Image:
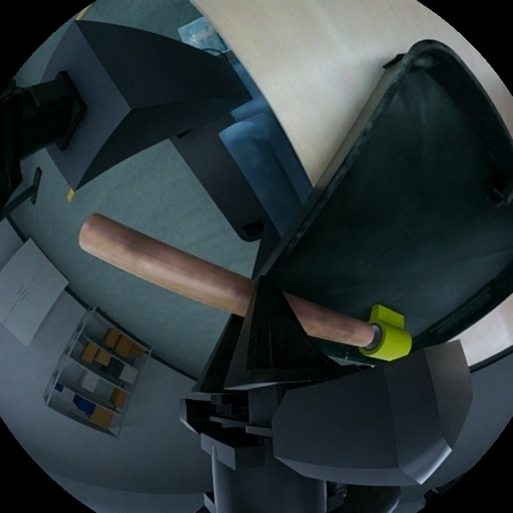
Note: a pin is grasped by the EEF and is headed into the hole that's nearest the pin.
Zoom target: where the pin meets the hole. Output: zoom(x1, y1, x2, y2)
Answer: zoom(290, 260, 420, 390)
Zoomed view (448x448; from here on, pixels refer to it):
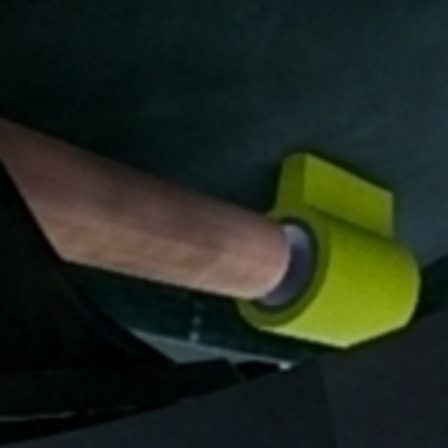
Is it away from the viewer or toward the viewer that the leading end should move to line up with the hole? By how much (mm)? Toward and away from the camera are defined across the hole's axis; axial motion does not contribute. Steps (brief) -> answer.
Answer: Leading end at [258, 258], hole at [279, 264]
Gap along the axis ≈ 18.7 mm
Pushed straight in, it lands at [298, 270]
Its miss has a component of 19.1 px toward the viewer
Scale that way ≈ 2.29 px/mm
Offset = 19.1 / 2.29 = 8.3 mm
Answer: Away, 8.3 mm
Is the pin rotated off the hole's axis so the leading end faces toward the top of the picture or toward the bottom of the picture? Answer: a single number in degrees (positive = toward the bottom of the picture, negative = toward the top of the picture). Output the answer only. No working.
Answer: -2
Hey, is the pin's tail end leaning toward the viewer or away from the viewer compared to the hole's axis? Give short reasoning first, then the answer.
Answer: If it were straight, the pin would be seen about 45° from end-on
It's seen about 37° from end-on
Its tail end leans 45 - 37 = 8° toward the viewer, so its leading end points away from the viewer
Answer: Toward
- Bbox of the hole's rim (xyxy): [250, 225, 311, 305]
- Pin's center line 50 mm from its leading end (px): [142, 225]
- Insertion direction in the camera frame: [0.90, 0.40, 0.16]
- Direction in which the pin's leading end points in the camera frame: [0.87, 0.38, 0.31]
